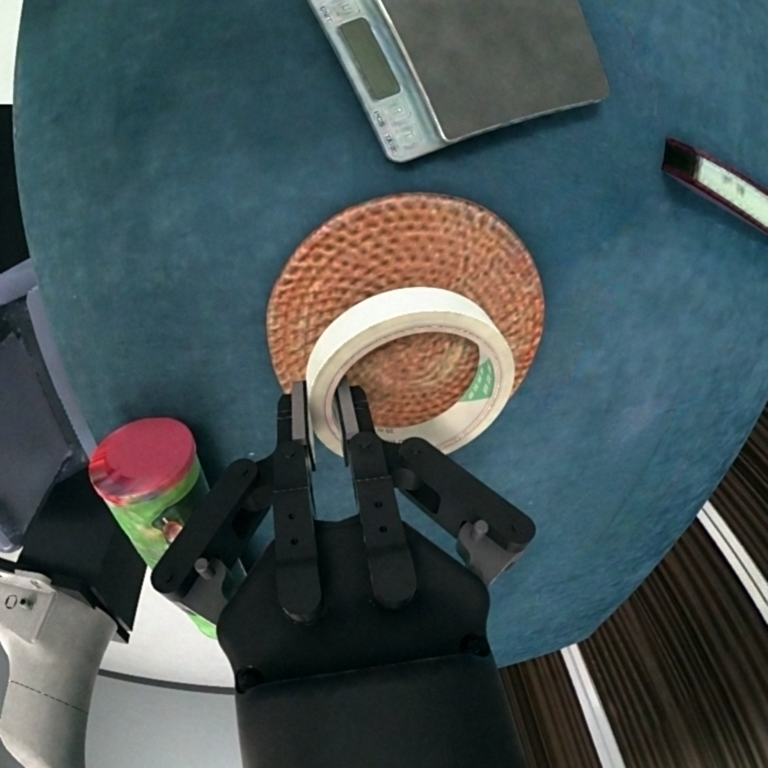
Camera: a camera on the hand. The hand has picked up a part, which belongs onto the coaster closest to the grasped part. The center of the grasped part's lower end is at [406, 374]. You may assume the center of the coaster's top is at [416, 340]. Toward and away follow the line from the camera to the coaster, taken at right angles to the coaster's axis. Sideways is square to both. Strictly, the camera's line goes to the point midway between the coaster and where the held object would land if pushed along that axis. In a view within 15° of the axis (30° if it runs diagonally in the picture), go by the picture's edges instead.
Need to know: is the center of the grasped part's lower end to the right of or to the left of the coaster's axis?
left
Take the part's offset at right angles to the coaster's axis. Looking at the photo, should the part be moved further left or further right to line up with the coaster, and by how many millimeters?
Further right, 11.5 mm
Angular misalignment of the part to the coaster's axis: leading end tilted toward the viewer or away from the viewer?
toward
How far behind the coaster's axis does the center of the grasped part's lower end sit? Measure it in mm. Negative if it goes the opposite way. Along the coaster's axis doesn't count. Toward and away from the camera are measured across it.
0.8
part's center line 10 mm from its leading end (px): [411, 388]
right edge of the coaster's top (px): [544, 289]
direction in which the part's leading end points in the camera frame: [-0.19, -0.65, 0.73]
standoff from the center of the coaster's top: 26.1 mm
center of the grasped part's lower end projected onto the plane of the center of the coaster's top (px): [397, 350]
